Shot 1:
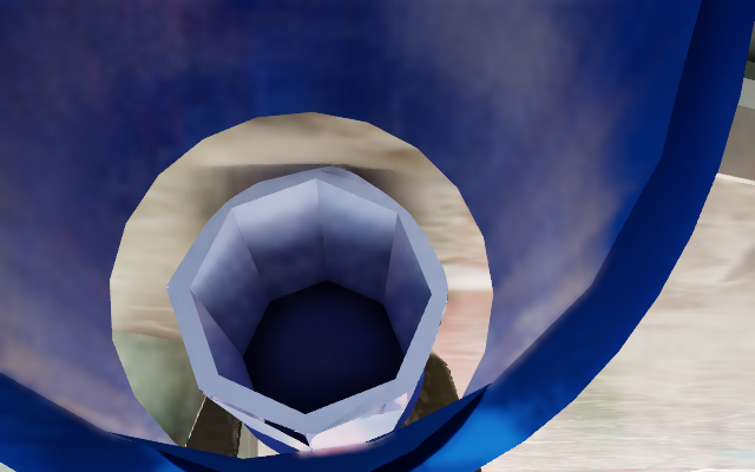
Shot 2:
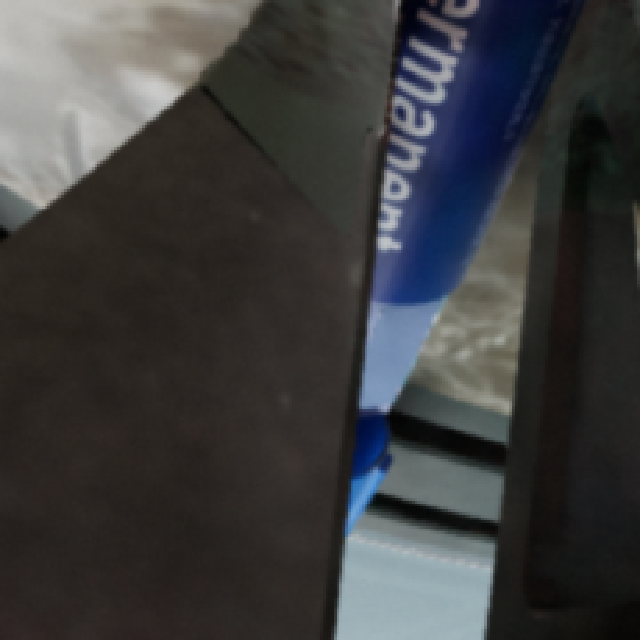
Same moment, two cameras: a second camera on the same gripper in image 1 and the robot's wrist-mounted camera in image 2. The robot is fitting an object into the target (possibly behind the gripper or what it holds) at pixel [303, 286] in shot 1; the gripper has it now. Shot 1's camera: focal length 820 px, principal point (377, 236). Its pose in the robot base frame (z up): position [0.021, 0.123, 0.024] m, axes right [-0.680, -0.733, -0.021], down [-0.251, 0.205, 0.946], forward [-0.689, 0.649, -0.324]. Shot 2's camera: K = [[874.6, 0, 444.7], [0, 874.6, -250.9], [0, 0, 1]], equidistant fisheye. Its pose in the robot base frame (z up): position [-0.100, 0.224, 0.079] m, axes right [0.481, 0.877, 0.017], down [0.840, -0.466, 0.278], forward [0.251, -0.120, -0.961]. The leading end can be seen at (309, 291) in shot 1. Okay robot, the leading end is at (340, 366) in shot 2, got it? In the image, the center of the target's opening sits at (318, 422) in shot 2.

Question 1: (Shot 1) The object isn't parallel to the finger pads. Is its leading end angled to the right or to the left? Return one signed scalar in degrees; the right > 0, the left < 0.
0

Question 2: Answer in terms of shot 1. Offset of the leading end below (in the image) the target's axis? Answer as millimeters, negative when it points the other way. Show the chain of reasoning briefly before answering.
Leading end at (309, 291), target at (303, 286)
Gap along the axis ≈ 12.1 mm
Pushed straight in, it lands at (302, 240)
Its miss has a component of 46.5 px toward the top of the picture
Scale that way ≈ 19.07 px/mm
Offset = 46.5 / 19.07 = 2.4 mm
So: -2.4

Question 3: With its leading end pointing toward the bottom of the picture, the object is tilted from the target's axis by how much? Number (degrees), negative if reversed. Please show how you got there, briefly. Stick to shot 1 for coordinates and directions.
Leading end at (309, 291)
50 mm back along its center line: (329, 387)
If it were straight, that would be at (321, 379)
The difference has a component of 8.1 px toward the bottom of the picture
At about 8.18 px/mm, that's 8.1 / 8.18 = 1.0 mm
Its tail end leans asin(1.0 / 50) = 1° that way, so its leading end points toward the top of the picture
So: -1

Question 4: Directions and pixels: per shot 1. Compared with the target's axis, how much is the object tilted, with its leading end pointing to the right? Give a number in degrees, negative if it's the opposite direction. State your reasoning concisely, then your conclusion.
Leading end at (309, 291)
50 mm back along its center line: (329, 387)
If it were straight, that would be at (321, 379)
The difference has a component of 8.8 px to the right
At about 8.11 px/mm, that's 8.8 / 8.11 = 1.1 mm
Its tail end leans asin(1.1 / 50) = 1° that way, so its leading end points to the left
So: -1

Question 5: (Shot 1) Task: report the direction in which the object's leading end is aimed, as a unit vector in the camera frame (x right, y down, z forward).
[0.03, -0.30, -0.95]

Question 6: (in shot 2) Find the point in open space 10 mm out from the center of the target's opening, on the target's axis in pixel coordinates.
(334, 388)

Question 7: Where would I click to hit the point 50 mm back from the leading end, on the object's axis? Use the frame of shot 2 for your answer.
(441, 99)

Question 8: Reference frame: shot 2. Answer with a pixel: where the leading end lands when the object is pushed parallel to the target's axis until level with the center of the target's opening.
(321, 409)

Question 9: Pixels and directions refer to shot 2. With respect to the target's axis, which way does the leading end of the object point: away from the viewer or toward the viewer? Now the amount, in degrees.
away, 1°

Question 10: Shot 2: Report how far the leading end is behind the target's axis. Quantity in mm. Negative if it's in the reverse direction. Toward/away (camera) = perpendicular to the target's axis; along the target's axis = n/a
2.4
